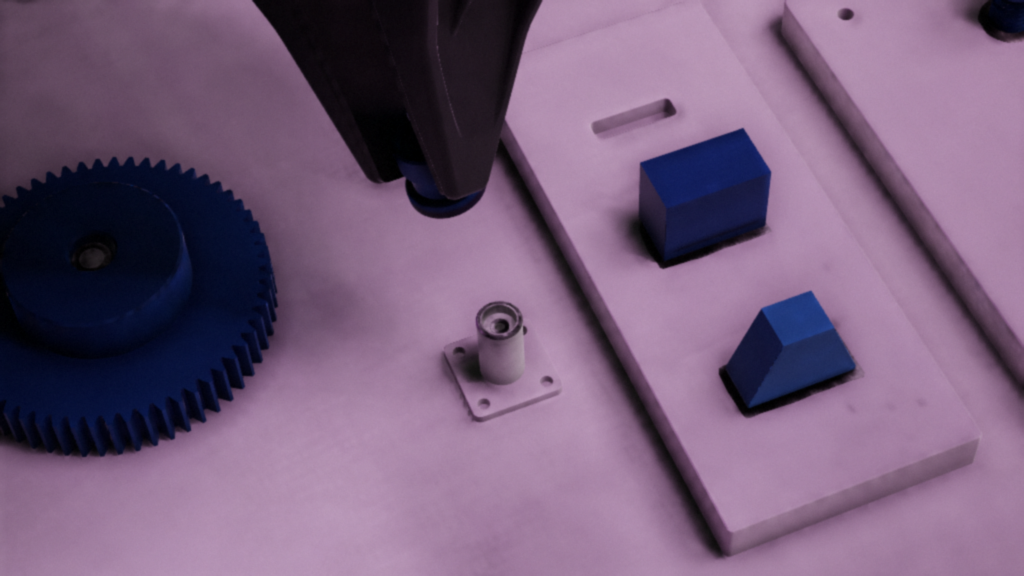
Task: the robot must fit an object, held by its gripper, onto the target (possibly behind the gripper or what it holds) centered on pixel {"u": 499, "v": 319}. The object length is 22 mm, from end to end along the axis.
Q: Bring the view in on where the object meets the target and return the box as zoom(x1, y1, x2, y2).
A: zoom(280, 130, 590, 440)
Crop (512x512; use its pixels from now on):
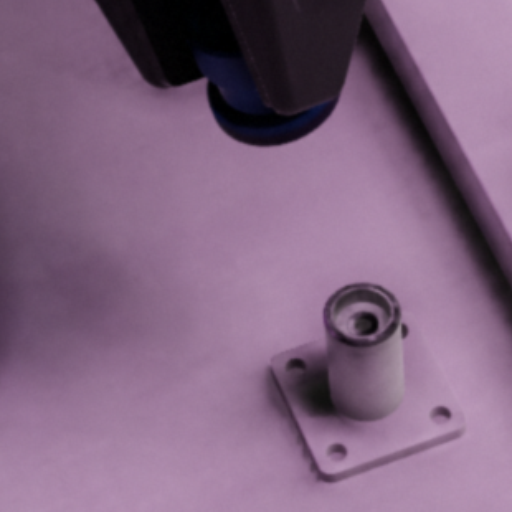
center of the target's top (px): (362, 312)
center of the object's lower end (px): (278, 95)
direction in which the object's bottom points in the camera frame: [0.22, 0.57, 0.79]
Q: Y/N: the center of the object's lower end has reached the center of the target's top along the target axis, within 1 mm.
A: no
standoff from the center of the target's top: 27.7 mm
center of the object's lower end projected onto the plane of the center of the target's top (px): (293, 256)
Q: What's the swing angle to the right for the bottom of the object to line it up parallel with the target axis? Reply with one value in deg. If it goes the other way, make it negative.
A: -11
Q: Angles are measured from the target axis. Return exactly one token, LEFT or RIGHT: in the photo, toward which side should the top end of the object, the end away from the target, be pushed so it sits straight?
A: RIGHT
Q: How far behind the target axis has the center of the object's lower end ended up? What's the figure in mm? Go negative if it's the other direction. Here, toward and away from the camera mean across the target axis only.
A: +8.2
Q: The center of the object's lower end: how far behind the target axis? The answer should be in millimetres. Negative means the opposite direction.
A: +8.2
